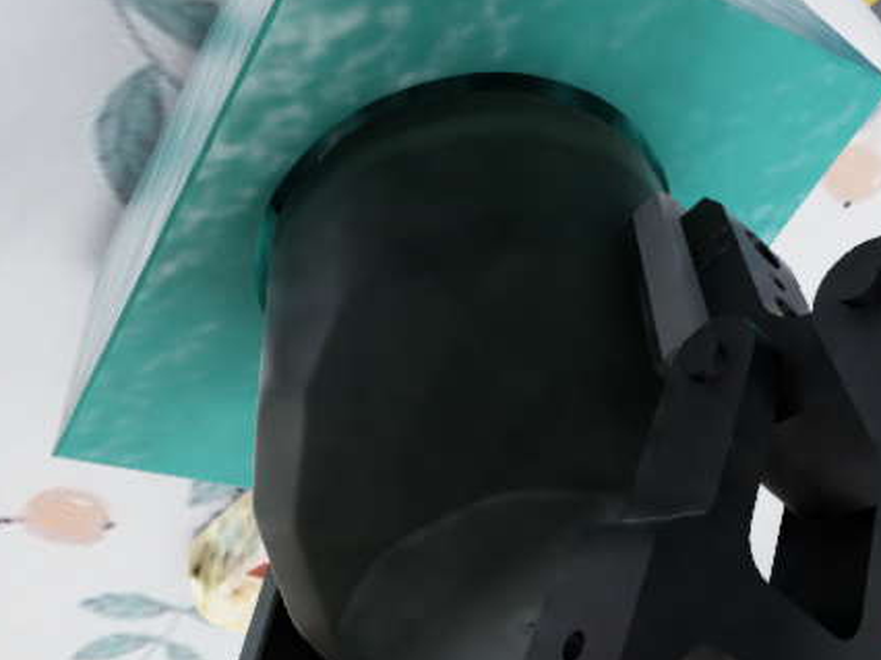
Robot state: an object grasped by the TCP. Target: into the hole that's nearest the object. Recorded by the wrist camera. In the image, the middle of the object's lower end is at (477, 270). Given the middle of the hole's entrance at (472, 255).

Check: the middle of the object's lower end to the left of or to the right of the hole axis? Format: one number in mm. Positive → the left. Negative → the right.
-0.3

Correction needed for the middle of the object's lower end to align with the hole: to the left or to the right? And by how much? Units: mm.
left, 0.3 mm

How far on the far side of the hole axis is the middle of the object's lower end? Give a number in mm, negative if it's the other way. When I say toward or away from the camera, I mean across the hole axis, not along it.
-0.3

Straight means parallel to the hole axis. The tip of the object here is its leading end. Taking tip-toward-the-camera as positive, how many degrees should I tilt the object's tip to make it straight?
4 degrees

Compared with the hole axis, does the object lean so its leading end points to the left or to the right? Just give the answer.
right
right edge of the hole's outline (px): (671, 197)
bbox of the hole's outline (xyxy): [255, 72, 671, 406]
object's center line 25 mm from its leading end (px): (492, 367)
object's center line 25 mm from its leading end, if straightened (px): (505, 371)
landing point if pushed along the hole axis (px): (473, 254)
